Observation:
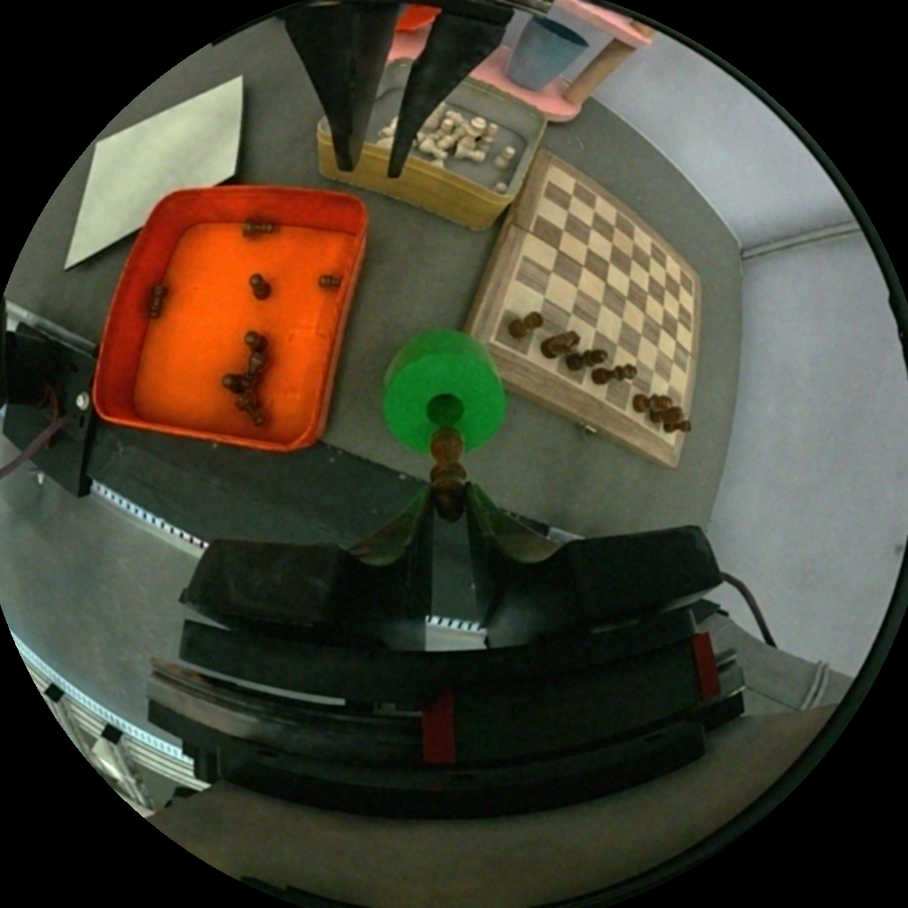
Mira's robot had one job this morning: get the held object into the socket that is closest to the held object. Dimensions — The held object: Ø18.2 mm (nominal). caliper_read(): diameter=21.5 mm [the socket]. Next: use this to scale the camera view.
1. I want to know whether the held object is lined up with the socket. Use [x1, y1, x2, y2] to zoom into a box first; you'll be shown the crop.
[350, 370, 560, 580]
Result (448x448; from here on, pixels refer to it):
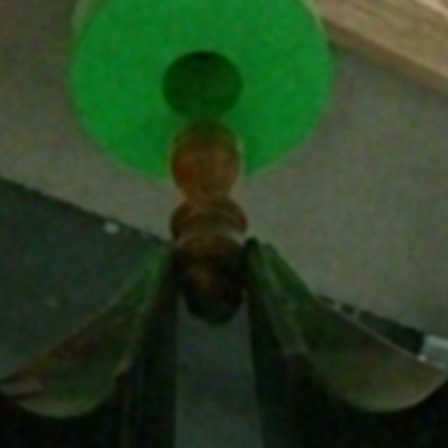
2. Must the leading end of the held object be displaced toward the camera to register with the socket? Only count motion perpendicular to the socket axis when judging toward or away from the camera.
yes
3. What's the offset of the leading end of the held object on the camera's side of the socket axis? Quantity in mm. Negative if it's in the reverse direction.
-8.7
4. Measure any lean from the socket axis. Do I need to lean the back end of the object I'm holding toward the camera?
No.
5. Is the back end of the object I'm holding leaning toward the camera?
Yes.
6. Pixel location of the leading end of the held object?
(205, 148)
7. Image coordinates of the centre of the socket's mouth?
(202, 86)
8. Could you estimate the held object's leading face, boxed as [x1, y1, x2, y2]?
[169, 117, 241, 177]
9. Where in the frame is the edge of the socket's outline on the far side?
(204, 119)
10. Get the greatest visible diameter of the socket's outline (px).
82
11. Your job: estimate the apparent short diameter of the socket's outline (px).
68
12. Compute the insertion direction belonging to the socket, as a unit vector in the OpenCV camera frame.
[-0.06, -0.66, 0.75]
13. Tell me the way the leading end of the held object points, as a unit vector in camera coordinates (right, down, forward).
[-0.04, -0.60, 0.80]
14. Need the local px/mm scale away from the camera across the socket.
3.2
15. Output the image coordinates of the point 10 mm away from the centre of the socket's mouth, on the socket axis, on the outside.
(203, 108)
